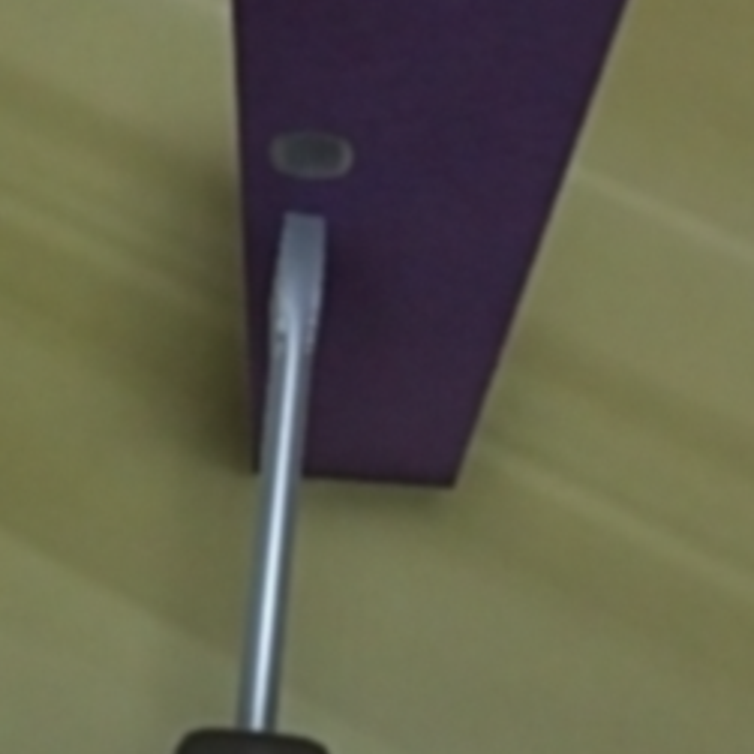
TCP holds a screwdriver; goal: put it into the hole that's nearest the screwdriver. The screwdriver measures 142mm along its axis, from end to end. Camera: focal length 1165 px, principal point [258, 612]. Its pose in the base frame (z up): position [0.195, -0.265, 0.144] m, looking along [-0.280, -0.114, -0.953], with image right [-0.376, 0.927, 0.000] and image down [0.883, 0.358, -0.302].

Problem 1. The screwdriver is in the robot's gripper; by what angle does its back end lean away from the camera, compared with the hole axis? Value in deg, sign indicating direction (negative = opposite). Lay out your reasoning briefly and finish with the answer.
If it were straight, the screwdriver would be seen about 54° from end-on
It's seen about 62° from end-on
Its back end leans 62 - 54 = 8° away from the camera, so its leading end points towards the camera
Answer: +8
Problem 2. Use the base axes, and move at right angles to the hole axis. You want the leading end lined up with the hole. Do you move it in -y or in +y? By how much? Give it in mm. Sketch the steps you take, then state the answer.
Move right ≈ 0.0 mm, along [-0.29, 0.96, -0.02]
Move away from the camera ≈ -7.2 mm, along [0.01, -0.02, -1.00]
y: 0.0 × 0.96 + -7.2 × -0.02 = 0.1 mm
Answer: +y, 0.1 mm
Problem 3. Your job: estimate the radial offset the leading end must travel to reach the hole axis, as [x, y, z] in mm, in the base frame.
[0.0, 0.1, 7.2]
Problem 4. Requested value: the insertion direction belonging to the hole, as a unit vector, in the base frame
[-0.96, -0.29, 0.00]
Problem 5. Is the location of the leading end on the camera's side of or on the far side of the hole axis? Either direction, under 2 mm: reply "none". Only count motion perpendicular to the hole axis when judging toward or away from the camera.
far side
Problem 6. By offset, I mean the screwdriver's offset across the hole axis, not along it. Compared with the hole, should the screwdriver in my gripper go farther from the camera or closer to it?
It should go closer to the camera.
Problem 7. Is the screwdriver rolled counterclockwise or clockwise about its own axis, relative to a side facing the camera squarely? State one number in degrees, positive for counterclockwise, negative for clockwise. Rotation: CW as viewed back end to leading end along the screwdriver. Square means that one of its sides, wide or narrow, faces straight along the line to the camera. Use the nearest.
-7
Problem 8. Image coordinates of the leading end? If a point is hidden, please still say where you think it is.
[305, 216]
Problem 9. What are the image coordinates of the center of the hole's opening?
[310, 155]
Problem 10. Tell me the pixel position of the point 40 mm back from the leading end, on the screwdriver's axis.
[261, 667]
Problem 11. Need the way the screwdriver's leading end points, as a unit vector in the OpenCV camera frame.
[0.10, -0.98, 0.16]
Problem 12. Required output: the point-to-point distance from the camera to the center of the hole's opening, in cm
10.3 cm
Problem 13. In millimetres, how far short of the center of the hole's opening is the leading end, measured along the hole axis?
0.7 mm
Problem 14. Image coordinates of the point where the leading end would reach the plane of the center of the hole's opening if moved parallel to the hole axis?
[305, 210]
